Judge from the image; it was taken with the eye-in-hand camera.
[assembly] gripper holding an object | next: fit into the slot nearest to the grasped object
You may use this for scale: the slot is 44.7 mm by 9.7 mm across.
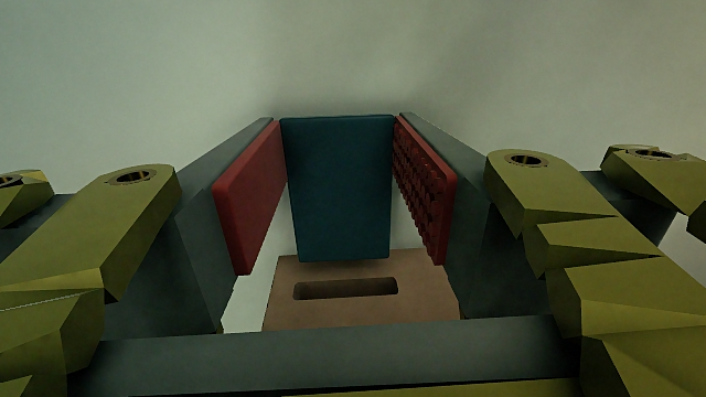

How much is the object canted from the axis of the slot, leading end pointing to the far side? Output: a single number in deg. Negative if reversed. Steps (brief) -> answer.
If it were straight, the object would be seen about 46° from end-on
It's seen about 51° from end-on
Its back end leans 51 - 46 = 5° to the far side, so its leading end points to the near side
Answer: -5

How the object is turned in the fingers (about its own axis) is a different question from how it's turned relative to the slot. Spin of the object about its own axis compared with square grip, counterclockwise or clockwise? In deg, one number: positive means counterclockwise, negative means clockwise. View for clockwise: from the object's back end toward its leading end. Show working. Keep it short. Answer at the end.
Across its leading end, its midline runs from (299, 260) to (389, 256)
Square in the fingers, that would run from (299, 260) to (389, 256)
So it's rolled about 0°
Answer: 0

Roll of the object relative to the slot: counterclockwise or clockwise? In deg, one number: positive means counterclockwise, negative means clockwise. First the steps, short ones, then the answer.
Across its leading end, its midline runs from (299, 260) to (389, 256)
Matched to the slot, that would run from (298, 260) to (389, 255)
So it's rolled about 0°
Answer: 0

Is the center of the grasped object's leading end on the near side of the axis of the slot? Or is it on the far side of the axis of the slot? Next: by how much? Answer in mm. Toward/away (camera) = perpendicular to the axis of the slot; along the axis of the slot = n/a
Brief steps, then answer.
Leading end at (344, 258), slot at (345, 288)
Gap along the axis ≈ 7.6 mm
Pushed straight in, it lands at (344, 270)
Its miss has a component of 17.8 px to the far side
Scale that way ≈ 1.74 px/mm
Offset = 17.8 / 1.74 = 10.2 mm
Answer: Far side, 10.2 mm
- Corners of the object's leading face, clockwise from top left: (299, 256), (388, 252), (389, 259), (298, 264)
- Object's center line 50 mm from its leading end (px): (338, 149)
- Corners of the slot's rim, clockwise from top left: (294, 282), (395, 276), (399, 294), (292, 300)
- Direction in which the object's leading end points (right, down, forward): [0.03, 0.89, 0.45]
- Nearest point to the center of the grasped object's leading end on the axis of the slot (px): (344, 275)
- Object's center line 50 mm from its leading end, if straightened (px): (338, 154)
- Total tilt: 5°
